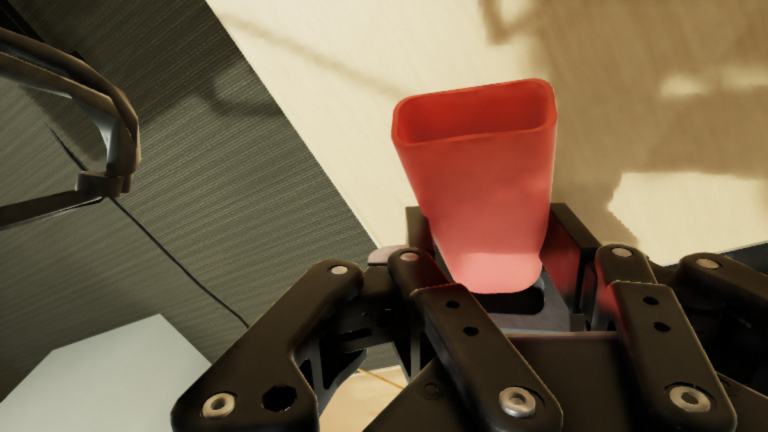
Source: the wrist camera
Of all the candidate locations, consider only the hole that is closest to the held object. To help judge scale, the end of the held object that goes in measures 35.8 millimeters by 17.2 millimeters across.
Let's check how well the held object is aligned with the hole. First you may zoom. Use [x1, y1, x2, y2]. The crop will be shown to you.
[340, 40, 680, 380]
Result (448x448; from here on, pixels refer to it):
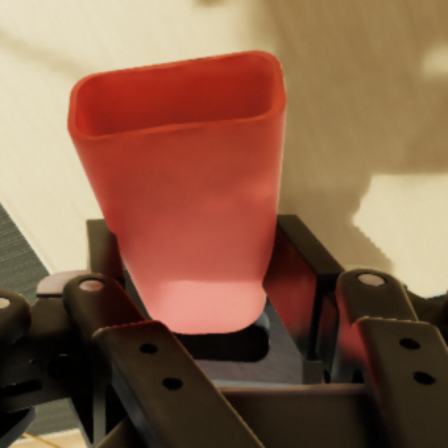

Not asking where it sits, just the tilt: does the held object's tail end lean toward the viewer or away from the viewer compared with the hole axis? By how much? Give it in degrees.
1° toward

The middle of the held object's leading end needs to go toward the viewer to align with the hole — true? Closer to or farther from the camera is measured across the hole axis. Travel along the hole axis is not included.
Yes

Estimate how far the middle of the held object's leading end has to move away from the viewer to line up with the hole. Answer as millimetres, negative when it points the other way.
-5.3

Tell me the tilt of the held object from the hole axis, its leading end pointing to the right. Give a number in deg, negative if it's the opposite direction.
0

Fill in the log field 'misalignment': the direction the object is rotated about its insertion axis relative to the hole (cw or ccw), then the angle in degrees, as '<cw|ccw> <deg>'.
ccw 5

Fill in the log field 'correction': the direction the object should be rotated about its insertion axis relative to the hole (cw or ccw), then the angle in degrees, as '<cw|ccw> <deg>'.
cw 5
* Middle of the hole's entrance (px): [208, 332]
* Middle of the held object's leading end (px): [207, 314]
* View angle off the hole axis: 24°
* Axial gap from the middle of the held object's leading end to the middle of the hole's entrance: 2.3 mm
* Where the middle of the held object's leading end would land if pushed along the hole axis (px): [207, 317]
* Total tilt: 1°
